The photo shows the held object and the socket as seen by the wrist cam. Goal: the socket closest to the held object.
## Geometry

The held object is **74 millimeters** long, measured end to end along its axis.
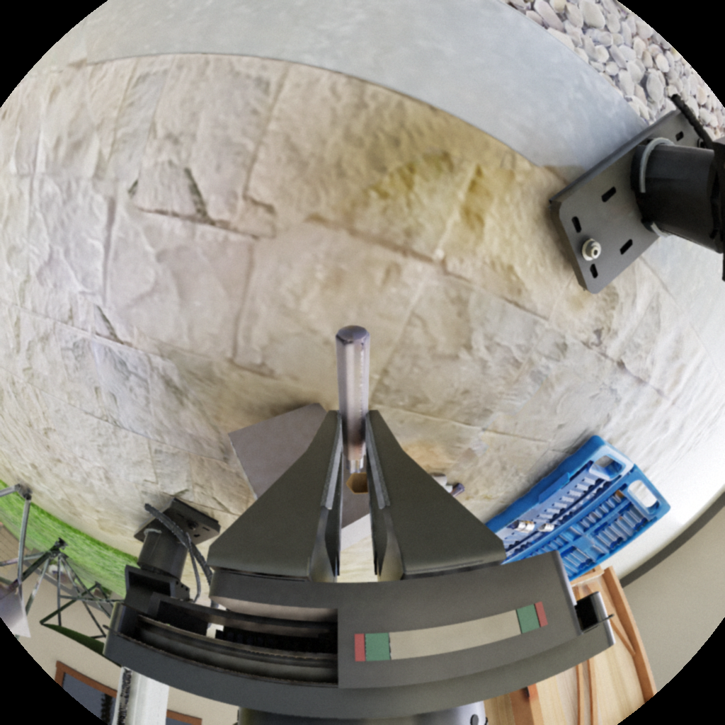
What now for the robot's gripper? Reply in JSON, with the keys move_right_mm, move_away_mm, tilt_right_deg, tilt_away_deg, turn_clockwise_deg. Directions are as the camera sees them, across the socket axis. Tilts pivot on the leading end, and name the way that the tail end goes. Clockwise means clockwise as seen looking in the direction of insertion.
{"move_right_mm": 3.9, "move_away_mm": 6.6, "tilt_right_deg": 3, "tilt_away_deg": 5, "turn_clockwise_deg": 0}
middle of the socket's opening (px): (360, 482)
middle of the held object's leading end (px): (354, 467)
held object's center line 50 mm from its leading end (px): (353, 390)
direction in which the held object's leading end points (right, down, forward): [-0.01, 0.80, 0.60]
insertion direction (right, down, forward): [-0.06, 0.85, 0.53]
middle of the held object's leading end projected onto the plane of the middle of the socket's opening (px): (352, 492)
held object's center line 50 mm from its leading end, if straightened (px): (360, 383)
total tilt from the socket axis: 6 degrees
